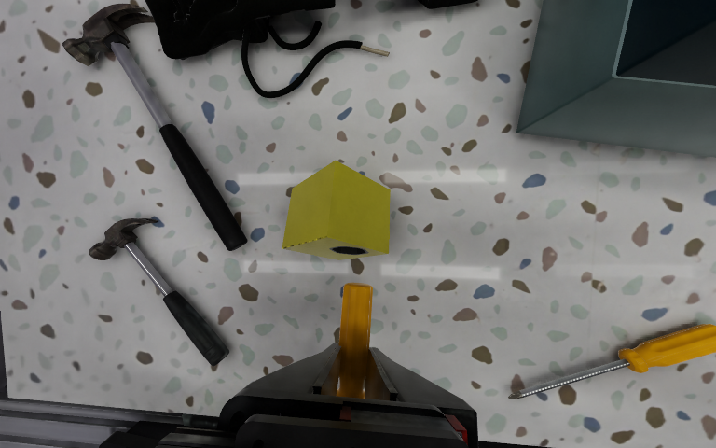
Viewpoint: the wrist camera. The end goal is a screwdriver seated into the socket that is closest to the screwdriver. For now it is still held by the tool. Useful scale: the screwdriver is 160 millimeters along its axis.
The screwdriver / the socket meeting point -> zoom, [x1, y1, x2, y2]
[270, 220, 470, 420]
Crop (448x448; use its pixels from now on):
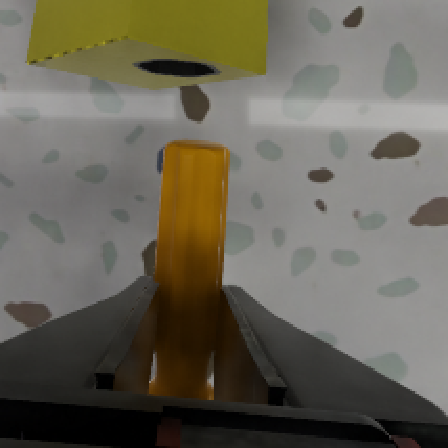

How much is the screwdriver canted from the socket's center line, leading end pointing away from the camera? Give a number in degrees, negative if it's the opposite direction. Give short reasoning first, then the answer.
If it were straight, the screwdriver would be seen about 86° from end-on
It's seen about 97° from end-on
Its rear end leans 97 - 86 = 11° away from the camera, so its leading end points towards the camera
Answer: -11
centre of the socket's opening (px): (177, 68)
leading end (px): (198, 142)
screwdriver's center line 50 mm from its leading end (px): (183, 340)
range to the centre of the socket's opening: 15.0 cm
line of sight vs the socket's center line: 78 deg
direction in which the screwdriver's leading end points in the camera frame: [0.07, -0.99, 0.14]
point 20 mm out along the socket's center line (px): (171, 139)
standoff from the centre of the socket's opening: 20.3 mm
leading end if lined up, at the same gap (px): (171, 141)
